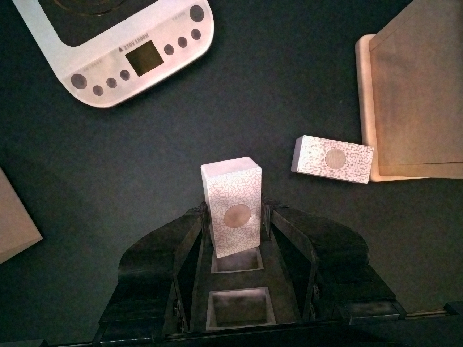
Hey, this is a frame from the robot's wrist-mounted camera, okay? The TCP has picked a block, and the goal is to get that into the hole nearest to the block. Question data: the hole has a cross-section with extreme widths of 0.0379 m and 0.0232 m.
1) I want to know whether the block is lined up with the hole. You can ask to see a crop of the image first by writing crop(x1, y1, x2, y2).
crop(140, 140, 300, 300)
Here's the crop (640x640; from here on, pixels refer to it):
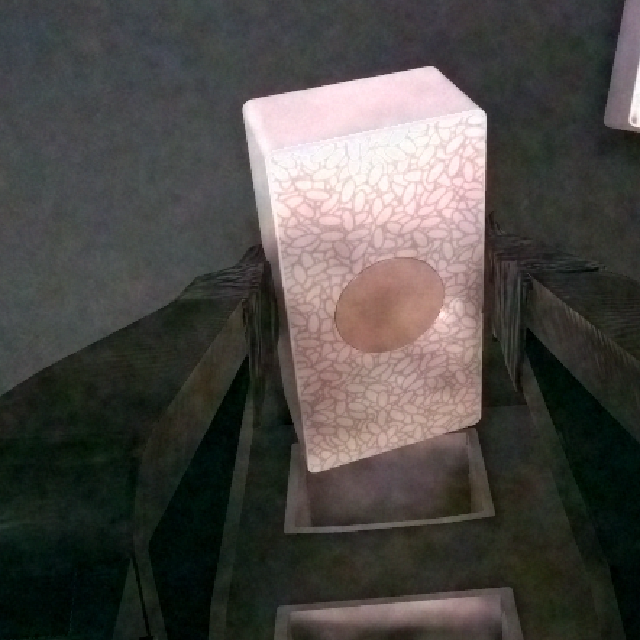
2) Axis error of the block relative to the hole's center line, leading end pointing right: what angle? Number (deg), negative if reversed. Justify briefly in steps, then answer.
Leading end at [380, 411]
50 mm back along its center line: [365, 207]
If it were straight, that would be at [359, 191]
The difference has a component of 4.2 px right
At about 5.53 px/mm, that's 4.2 / 5.53 = 0.8 mm
Its rear end leans asin(0.8 / 50) = 1° that way, so its leading end points left
=> -1
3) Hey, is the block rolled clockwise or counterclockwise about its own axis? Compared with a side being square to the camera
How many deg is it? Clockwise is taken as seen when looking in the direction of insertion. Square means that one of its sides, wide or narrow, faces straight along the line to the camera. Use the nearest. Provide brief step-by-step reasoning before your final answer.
Across its leading end, its midline runs from [296, 436] to [460, 387]
Square to the camera, that would run from [294, 417] to [467, 404]
So it's rolled about 16° counterclockwise
=> Counterclockwise, 16°
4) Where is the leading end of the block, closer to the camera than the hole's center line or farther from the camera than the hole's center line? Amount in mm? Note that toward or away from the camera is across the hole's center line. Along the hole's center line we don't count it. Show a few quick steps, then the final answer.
Leading end at [380, 411], hole at [386, 478]
Gap along the axis ≈ 16.8 mm
Pushed straight in, it lands at [387, 474]
Its miss has a component of 3.4 px farther from the camera
Scale that way ≈ 3.55 px/mm
Offset = 3.4 / 3.55 = 1.0 mm
=> Farther, 1.0 mm
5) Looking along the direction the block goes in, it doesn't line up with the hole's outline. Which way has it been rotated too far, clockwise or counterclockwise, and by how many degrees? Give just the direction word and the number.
counterclockwise 16
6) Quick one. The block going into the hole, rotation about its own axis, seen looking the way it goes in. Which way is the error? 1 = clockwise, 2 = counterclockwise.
2
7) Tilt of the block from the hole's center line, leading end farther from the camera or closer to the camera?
Farther
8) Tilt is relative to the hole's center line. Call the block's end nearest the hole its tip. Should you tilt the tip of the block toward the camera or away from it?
toward
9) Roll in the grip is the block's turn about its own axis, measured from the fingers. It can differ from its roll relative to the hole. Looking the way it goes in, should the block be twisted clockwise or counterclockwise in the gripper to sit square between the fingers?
It should be twisted clockwise in the gripper.
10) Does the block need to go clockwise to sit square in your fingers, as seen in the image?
Yes
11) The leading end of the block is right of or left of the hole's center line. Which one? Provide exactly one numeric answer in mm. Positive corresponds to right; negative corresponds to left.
0.2
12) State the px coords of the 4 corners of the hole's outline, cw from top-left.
[300, 446], [467, 432], [484, 514], [294, 530]
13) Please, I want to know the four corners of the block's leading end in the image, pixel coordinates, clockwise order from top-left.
[285, 399], [441, 354], [481, 423], [309, 477]
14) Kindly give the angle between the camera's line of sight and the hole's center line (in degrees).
46°
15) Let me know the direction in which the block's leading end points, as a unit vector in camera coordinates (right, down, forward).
[0.06, 0.89, 0.46]
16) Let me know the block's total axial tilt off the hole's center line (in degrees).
7°
